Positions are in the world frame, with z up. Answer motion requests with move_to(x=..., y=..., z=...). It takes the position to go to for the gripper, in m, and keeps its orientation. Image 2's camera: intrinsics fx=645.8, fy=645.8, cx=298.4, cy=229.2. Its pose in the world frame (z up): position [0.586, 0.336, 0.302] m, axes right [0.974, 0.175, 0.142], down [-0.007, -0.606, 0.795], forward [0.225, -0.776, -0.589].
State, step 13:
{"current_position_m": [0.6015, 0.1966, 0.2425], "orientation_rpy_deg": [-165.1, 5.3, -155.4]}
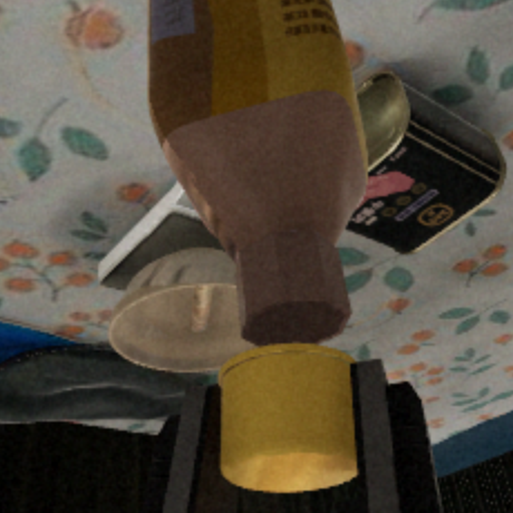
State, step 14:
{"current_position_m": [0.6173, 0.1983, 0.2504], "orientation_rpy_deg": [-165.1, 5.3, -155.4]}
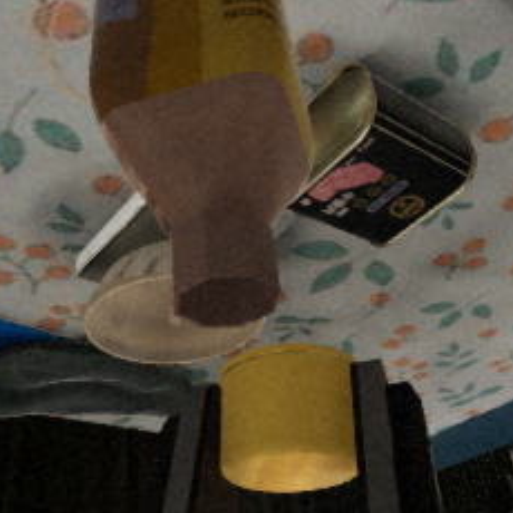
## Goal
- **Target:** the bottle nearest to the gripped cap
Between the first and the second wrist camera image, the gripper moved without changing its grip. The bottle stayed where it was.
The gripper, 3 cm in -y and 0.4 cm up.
move_to(x=0.6173, y=0.1683, z=0.2544)
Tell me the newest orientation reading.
[-165.1, 5.3, -155.4]
